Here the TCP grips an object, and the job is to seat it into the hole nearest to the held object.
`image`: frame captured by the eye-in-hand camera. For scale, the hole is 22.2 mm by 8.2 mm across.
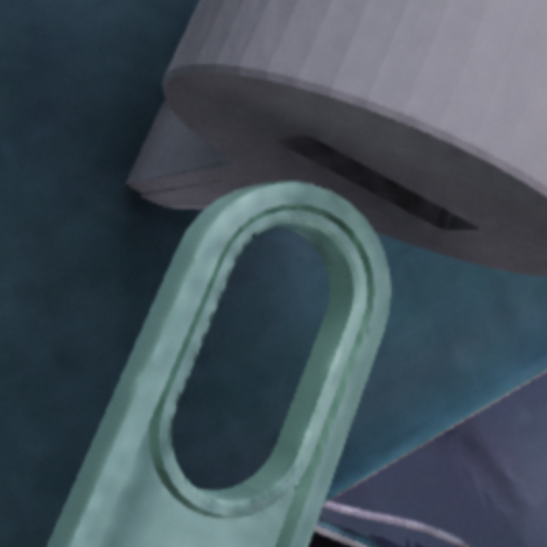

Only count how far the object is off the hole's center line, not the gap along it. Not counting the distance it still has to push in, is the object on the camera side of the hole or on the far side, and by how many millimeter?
On the camera side, 8.1 mm.
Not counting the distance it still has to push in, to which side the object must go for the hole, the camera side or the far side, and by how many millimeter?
To the far side, 8.1 mm.
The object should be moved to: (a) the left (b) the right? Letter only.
b
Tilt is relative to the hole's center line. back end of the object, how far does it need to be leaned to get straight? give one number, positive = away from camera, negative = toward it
+1.6°
